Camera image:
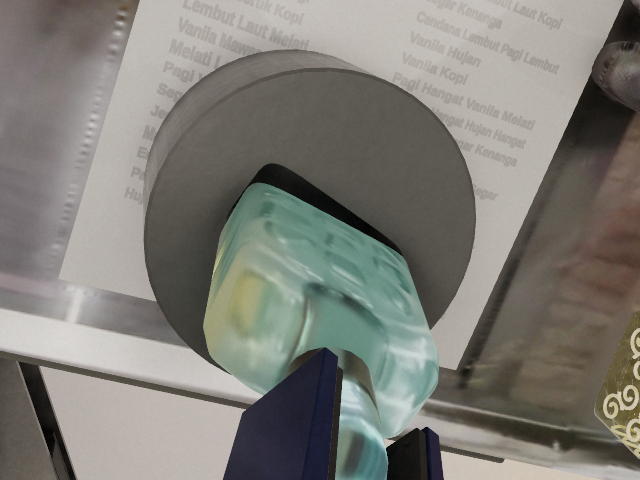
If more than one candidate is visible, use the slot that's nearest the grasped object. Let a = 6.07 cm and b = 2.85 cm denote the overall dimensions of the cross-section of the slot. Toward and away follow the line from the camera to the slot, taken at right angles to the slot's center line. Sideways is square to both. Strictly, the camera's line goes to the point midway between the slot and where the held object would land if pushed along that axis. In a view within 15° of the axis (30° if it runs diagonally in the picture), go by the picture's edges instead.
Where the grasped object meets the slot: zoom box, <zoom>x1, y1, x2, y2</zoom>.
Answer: <zoom>150, 50, 450, 350</zoom>
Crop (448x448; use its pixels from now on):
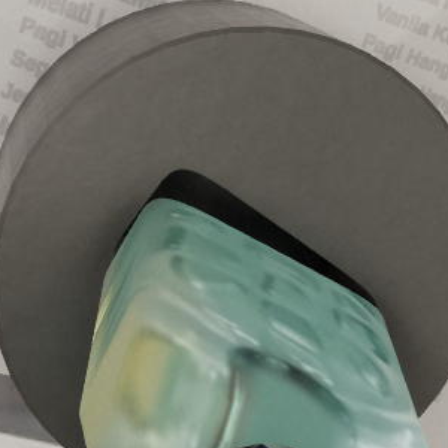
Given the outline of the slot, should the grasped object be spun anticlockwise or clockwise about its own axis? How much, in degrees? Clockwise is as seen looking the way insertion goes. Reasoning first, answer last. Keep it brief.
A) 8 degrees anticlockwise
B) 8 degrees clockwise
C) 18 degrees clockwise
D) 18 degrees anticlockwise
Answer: Across its leading end, its midline runs from [125, 237] to [359, 359]
Matched to the slot, that would run from [135, 222] to [348, 372]
So it's rolled about 8° anticlockwise
So: B
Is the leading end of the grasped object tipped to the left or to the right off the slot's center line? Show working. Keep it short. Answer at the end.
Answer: Leading end at [245, 300]
50 mm back along its center line: [256, 414]
If it were straight, that would be at [303, 395]
The difference has a component of 50.1 px to the left
At about 5.57 px/mm, that's 50.1 / 5.57 = 9.0 mm
Its tail end leans asin(9.0 / 50) = 10° that way, so its leading end points to the right
So: Right
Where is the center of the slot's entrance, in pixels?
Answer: [250, 283]
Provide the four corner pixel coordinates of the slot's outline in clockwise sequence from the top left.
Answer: [180, 156], [388, 303], [313, 399], [101, 262]
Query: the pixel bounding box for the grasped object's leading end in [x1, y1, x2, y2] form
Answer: [96, 184, 392, 405]
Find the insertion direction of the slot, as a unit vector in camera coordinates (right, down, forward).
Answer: [-0.21, -0.33, 0.92]
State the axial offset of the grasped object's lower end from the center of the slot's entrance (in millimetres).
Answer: 4.5 mm
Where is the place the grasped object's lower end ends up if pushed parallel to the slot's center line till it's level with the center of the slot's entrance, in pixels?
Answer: [241, 293]
